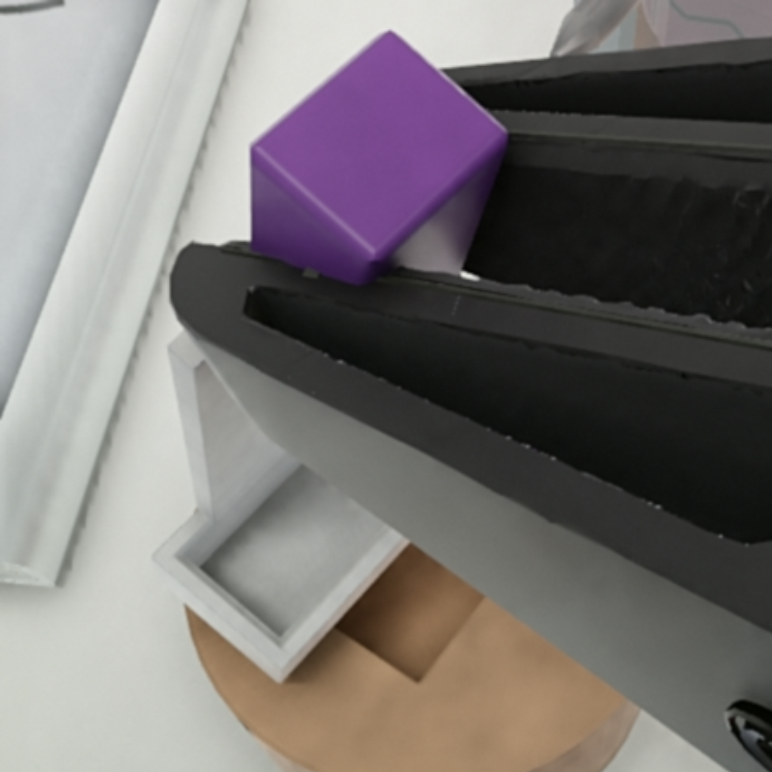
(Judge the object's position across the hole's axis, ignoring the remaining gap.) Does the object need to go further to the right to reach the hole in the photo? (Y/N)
Y
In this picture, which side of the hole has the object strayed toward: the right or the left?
It has strayed toward the left.
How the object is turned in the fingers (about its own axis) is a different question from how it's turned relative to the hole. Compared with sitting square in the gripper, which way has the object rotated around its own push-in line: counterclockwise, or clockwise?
It has rotated clockwise, by 5 degrees.
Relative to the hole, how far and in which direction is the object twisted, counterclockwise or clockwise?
It's twisted 3° clockwise.
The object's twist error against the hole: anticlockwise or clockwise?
The twist error is clockwise.
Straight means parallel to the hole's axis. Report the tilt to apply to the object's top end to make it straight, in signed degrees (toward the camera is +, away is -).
-15°
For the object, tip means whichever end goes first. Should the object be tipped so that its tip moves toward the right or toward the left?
Its tip should move toward the right.
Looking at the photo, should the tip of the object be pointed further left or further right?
It should be pointed further right.
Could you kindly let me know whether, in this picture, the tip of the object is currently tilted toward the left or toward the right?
The tip is tilted toward the left.
